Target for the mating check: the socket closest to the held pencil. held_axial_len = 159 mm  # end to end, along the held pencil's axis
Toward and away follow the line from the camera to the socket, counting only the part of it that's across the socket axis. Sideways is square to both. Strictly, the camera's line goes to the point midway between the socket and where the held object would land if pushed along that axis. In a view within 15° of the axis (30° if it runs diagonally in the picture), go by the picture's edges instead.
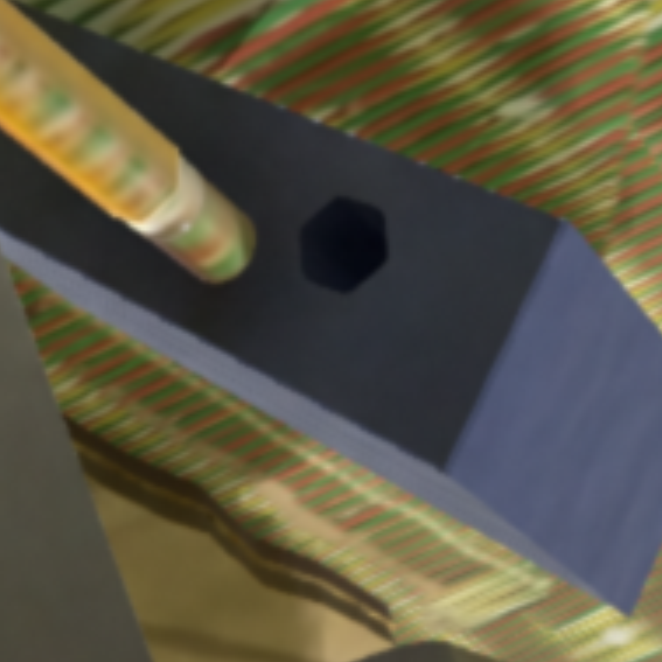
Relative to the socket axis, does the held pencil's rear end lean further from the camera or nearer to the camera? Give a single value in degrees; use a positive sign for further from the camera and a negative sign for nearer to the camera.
6

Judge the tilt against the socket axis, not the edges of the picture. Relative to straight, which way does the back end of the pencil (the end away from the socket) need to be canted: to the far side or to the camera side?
Camera side

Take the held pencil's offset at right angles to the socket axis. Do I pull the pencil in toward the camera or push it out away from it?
Pull it in toward the camera, 6.3 mm.

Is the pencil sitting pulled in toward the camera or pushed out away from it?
Pushed out away from the camera, 6.3 mm.
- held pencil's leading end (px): (227, 250)
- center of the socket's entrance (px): (342, 244)
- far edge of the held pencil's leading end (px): (205, 230)
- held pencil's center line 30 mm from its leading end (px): (34, 90)
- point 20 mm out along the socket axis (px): (242, 151)
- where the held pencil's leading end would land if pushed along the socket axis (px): (245, 265)
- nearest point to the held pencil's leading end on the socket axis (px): (326, 229)
